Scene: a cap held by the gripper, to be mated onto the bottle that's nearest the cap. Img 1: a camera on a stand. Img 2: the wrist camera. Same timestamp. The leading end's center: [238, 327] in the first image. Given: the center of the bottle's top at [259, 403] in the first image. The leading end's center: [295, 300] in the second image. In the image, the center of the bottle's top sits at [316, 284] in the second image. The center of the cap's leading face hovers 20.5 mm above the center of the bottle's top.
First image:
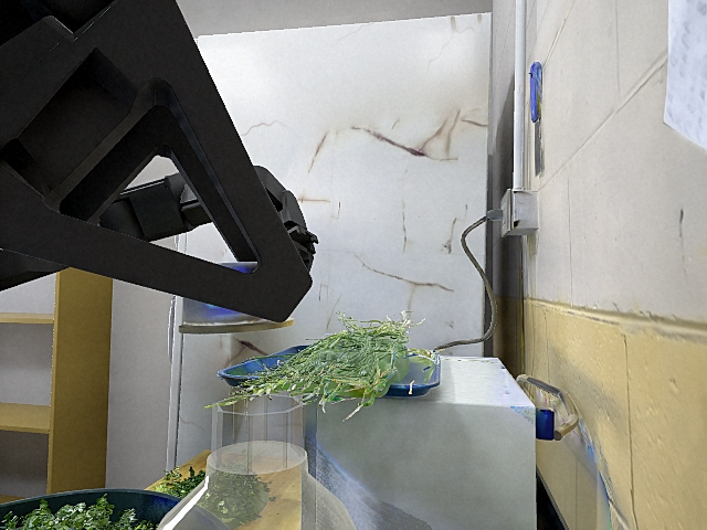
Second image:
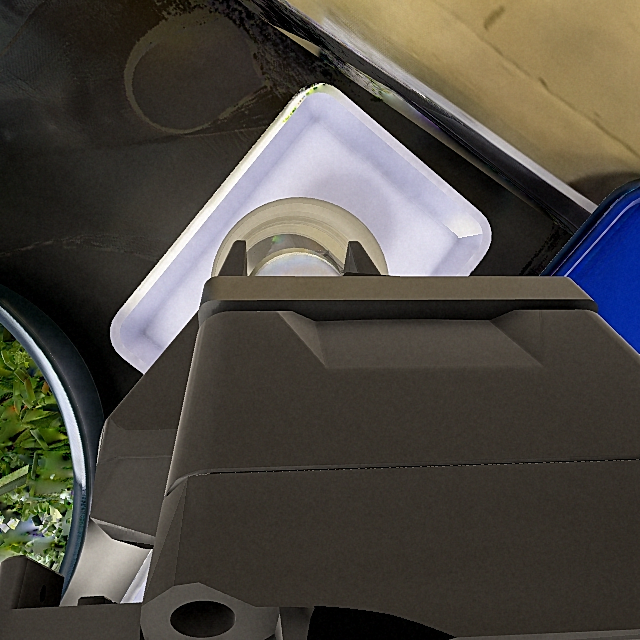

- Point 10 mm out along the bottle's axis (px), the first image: [259, 367]
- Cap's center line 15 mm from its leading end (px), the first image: [235, 275]
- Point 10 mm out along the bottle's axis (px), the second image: [319, 284]
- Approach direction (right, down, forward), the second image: [-0.09, -0.05, 0.99]
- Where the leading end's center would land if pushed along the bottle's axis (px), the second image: [292, 299]
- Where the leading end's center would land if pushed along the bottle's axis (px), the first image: [236, 398]

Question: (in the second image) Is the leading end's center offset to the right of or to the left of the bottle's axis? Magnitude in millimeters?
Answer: Left, 8.4 mm

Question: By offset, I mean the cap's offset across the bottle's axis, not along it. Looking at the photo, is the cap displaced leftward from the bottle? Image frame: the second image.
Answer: Yes

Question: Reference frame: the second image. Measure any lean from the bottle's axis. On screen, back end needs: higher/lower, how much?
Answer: Higher, 4°

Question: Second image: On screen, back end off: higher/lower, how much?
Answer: Lower, 4°

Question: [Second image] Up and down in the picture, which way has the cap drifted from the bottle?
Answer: Down

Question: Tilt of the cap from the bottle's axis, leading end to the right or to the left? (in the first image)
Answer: Right
